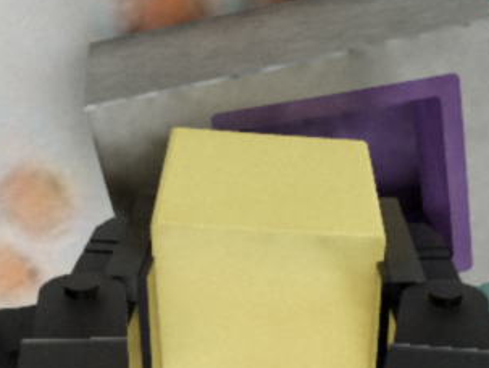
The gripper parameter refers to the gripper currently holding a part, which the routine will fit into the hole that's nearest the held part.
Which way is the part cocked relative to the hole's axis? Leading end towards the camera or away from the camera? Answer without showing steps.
away
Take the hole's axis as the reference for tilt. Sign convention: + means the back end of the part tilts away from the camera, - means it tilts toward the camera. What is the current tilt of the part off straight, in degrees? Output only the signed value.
-5
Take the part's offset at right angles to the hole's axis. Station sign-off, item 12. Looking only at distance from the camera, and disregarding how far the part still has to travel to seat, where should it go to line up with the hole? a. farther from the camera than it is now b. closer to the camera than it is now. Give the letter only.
a
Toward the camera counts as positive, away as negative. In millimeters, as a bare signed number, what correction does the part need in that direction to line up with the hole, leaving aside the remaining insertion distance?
-6.9
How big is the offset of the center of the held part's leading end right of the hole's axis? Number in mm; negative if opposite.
-16.6
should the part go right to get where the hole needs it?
yes
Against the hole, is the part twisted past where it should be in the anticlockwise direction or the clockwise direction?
clockwise
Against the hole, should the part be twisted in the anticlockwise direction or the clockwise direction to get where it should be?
anticlockwise
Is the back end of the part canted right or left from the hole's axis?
left
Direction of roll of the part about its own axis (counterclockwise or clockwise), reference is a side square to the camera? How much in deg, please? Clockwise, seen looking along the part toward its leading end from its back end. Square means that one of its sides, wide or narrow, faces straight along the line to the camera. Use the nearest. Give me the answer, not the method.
2° counterclockwise
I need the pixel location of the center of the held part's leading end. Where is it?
[269, 217]
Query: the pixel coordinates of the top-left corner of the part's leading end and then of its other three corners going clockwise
[171, 125], [368, 128], [357, 298], [179, 295]
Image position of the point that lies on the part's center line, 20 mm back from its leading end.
[266, 276]
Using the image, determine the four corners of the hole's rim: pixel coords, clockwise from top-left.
[236, 132], [440, 85], [453, 257], [273, 304]
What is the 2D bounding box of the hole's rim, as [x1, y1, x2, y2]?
[236, 85, 453, 304]
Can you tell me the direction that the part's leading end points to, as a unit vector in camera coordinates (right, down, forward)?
[-0.01, -0.29, 0.96]
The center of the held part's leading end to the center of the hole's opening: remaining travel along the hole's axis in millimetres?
4.2 mm
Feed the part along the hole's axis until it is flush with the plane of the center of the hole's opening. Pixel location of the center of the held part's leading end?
[265, 206]
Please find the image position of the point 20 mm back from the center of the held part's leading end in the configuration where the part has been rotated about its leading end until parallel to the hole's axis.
[288, 277]
